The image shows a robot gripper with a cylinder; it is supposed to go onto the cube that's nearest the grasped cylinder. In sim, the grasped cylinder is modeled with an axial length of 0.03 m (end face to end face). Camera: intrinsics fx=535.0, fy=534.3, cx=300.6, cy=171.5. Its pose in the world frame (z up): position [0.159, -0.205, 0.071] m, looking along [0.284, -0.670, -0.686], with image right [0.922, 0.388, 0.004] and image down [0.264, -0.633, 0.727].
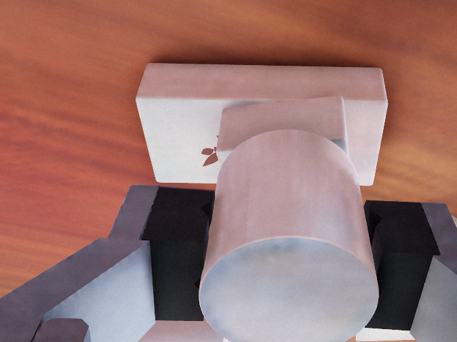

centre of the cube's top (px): (290, 189)
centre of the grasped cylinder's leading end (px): (288, 188)
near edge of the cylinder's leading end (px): (288, 128)
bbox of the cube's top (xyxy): [213, 137, 355, 231]
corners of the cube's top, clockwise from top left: (213, 151), (347, 137), (355, 221), (242, 231)
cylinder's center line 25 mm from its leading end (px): (289, 280)
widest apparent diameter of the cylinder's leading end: 141 px
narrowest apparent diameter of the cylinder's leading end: 111 px
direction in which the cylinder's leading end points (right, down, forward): [-0.03, -0.59, 0.81]

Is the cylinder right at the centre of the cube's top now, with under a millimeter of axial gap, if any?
no
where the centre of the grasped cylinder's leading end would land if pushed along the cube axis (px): (288, 147)
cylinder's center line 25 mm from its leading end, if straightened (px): (286, 296)

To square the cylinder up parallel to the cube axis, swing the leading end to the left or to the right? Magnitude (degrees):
right, 1 degree

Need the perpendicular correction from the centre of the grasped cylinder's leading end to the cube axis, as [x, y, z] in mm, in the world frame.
[5.5, -12.8, 0.0]

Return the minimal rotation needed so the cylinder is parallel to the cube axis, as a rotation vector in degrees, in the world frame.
[10, 3, 0]

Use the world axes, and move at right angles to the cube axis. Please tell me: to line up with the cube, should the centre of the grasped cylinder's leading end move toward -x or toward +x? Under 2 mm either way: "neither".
+x

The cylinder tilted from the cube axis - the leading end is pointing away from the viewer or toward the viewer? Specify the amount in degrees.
away, 10 degrees

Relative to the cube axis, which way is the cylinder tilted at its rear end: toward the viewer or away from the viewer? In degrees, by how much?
toward, 10 degrees

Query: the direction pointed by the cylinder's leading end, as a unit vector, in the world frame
[0.05, -0.17, -0.98]

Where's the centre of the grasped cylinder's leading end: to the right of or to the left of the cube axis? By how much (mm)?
0 mm

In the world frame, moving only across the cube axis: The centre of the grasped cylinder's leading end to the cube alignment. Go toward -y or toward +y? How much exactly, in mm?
-y, 13 mm

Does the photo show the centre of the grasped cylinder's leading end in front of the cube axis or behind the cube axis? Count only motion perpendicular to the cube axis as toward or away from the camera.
in front

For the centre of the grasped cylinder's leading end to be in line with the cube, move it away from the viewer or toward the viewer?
away
